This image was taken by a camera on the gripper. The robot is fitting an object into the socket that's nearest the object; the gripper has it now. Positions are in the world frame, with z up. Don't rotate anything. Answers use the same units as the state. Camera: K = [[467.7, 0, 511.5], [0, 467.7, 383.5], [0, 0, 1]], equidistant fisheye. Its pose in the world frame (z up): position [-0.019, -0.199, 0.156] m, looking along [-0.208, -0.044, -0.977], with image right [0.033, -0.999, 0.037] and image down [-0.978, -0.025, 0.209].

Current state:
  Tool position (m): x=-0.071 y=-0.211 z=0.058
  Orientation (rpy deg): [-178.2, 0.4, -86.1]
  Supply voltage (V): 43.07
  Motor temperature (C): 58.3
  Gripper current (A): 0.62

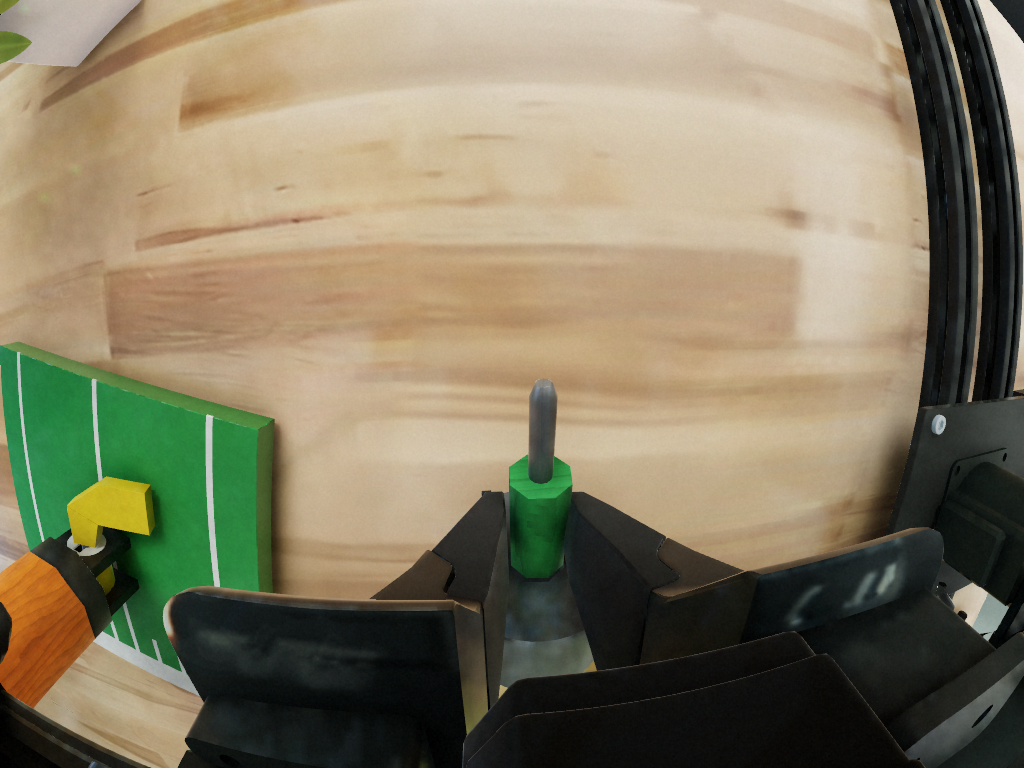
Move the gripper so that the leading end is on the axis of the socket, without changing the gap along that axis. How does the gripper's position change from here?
x=0.000 y=0.000 z=0.000

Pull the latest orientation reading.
[-178.2, 0.4, -86.1]
